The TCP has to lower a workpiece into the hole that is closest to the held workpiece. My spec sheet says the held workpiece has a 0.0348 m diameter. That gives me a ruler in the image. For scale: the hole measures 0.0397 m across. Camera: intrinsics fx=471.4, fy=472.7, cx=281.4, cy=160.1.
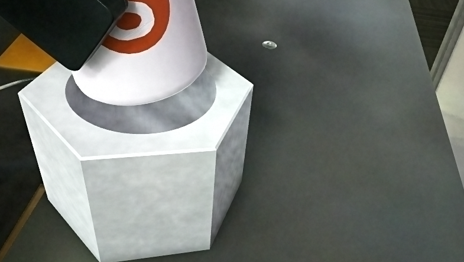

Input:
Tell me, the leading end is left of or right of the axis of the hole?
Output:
right

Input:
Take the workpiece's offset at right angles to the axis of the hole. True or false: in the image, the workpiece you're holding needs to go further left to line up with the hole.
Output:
True

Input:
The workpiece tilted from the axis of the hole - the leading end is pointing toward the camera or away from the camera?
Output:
toward

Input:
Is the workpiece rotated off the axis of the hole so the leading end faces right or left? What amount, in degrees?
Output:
11 degrees right

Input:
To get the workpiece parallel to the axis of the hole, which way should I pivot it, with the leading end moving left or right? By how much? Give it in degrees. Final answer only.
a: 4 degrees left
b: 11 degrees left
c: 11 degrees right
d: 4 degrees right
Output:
b

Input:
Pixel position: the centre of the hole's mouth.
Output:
(143, 86)

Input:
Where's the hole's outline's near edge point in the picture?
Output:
(146, 134)

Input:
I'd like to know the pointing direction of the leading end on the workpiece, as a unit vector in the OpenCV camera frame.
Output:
[0.06, 0.73, 0.68]

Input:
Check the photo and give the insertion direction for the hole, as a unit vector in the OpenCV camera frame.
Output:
[-0.14, 0.72, 0.68]

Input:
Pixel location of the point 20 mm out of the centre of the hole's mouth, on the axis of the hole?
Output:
(139, 19)

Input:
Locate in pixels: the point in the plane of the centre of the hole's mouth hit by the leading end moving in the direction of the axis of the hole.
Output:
(145, 85)

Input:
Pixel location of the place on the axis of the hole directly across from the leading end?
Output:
(142, 73)

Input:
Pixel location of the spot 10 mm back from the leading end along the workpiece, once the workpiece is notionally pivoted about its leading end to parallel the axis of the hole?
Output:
(143, 38)

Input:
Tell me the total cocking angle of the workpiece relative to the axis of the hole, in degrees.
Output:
12
